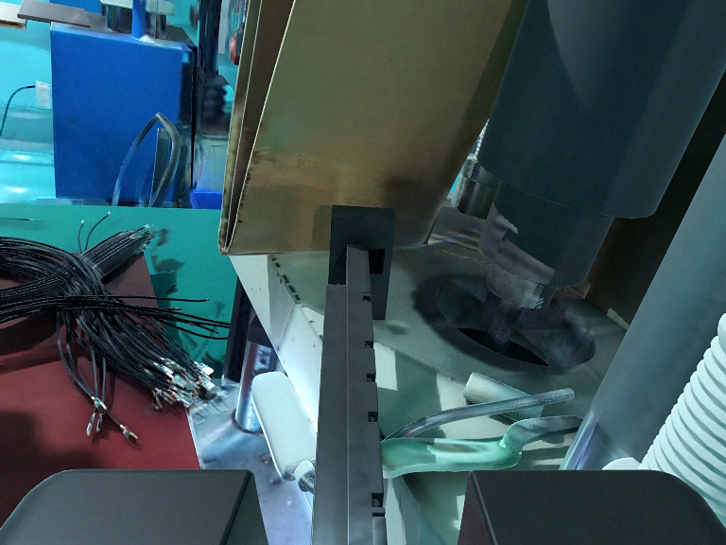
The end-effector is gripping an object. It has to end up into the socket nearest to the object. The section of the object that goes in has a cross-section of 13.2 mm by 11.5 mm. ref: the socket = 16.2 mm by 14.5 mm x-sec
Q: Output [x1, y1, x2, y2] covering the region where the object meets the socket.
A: [280, 200, 380, 300]
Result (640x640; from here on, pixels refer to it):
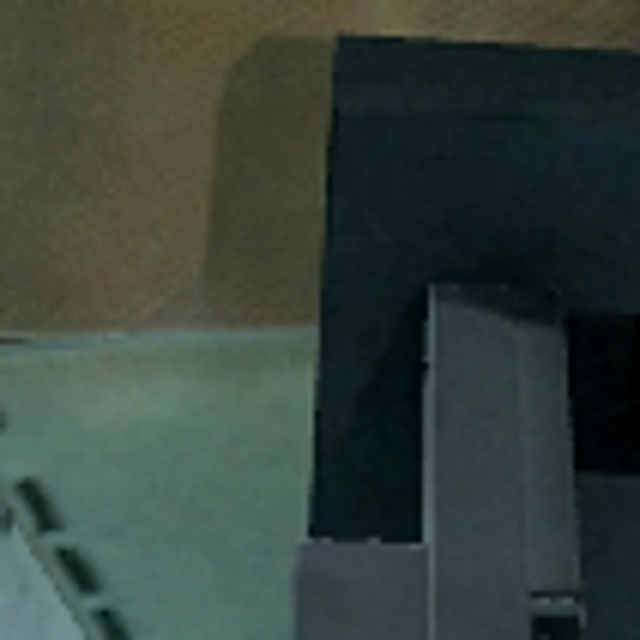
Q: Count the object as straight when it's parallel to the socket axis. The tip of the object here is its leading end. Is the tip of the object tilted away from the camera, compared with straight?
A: No
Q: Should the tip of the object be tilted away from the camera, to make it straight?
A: Yes
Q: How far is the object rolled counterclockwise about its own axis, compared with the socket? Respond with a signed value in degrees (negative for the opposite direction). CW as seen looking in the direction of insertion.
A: +1.1
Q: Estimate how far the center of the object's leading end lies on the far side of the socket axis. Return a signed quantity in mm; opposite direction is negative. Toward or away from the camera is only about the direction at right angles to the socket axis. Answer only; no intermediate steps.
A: -7
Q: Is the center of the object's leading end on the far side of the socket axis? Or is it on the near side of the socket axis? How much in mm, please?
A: Near side, 7 mm
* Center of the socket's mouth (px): [584, 393]
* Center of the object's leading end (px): [491, 350]
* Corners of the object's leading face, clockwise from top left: [429, 281], [561, 286], [552, 417], [423, 412]
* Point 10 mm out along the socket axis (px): [588, 443]
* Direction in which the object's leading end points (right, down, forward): [-0.02, -0.52, 0.86]
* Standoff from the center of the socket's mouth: 5 mm
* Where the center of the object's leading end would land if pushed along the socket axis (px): [491, 327]
